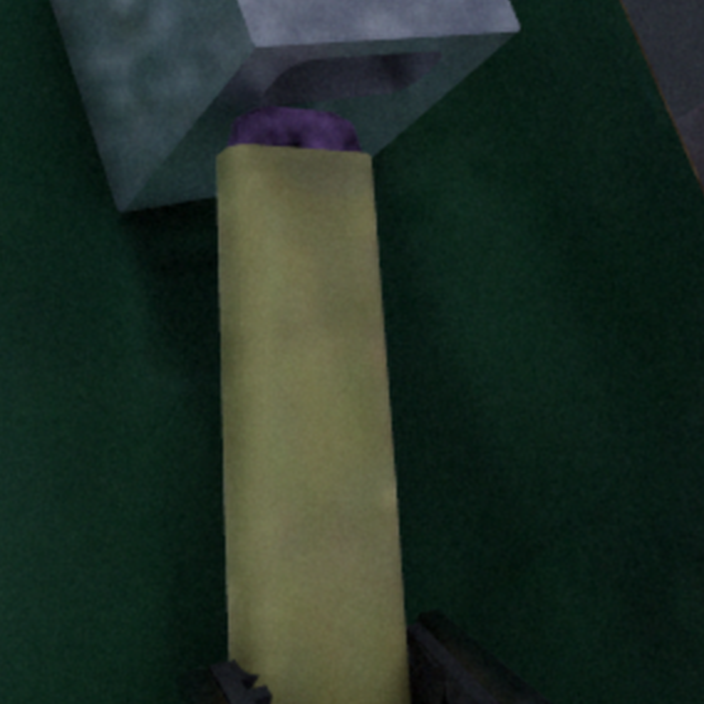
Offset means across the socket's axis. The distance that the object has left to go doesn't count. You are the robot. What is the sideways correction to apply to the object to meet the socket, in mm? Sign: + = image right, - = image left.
+9.1 mm
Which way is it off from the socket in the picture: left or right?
Left
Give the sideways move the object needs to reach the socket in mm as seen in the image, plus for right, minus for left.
+9.1 mm
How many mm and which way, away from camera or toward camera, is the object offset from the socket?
2.2 mm toward the camera.
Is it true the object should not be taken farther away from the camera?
No
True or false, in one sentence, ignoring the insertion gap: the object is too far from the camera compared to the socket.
False, it is not too far from the camera.
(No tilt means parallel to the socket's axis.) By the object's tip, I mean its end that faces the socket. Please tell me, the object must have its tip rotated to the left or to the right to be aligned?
To the left.
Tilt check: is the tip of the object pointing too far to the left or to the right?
right
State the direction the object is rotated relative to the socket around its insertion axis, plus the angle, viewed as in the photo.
counterclockwise, 3°
